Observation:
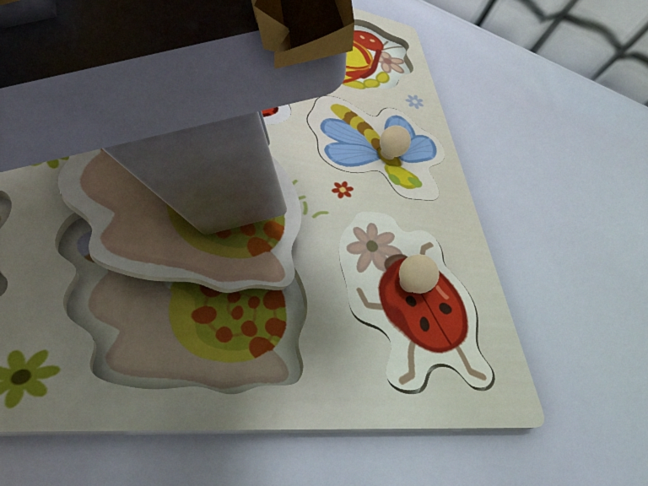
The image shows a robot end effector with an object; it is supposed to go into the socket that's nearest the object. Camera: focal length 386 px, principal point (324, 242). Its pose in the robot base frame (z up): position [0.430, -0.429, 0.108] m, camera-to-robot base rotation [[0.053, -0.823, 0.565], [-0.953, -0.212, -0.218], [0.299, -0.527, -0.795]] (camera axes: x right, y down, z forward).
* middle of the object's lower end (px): (180, 194)
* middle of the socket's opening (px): (183, 291)
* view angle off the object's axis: 29°
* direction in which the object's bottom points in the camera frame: [-0.42, 0.37, 0.83]

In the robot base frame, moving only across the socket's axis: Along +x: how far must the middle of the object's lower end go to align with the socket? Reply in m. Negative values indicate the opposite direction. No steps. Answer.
-0.0223

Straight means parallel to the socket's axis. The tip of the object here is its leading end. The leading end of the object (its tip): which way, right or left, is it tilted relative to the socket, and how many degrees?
Left, 6°

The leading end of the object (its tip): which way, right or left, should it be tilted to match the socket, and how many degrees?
Right, 6°

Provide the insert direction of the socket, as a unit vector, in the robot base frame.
[0.00, 0.00, -1.00]

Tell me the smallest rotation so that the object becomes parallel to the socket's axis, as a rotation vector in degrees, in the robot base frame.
[-8, 8, 0]

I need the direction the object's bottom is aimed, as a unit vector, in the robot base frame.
[0.14, 0.14, -0.98]

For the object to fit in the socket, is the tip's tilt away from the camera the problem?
Yes

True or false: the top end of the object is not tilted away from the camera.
True

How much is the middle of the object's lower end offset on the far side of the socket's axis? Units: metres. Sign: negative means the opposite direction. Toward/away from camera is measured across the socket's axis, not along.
0.0232
